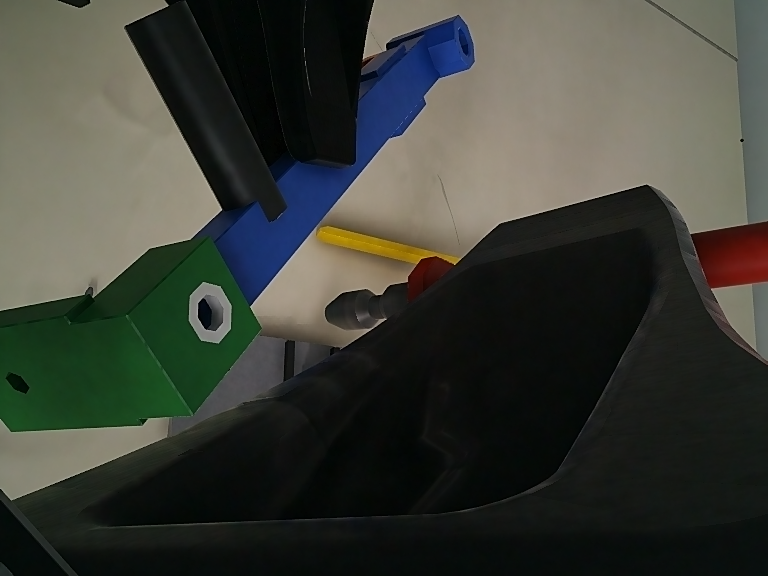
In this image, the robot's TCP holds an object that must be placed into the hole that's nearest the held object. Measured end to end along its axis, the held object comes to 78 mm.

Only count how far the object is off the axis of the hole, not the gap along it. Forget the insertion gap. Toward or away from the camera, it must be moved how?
Away from the camera

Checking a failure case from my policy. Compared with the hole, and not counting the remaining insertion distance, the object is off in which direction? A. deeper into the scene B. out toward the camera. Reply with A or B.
B

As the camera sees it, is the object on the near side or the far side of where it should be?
the near side

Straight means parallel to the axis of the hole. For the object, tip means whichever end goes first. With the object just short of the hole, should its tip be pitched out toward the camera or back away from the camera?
Out toward the camera

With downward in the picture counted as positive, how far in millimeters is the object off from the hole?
+3.0 mm

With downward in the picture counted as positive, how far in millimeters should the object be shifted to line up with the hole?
-3.0 mm

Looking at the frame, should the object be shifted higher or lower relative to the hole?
Higher
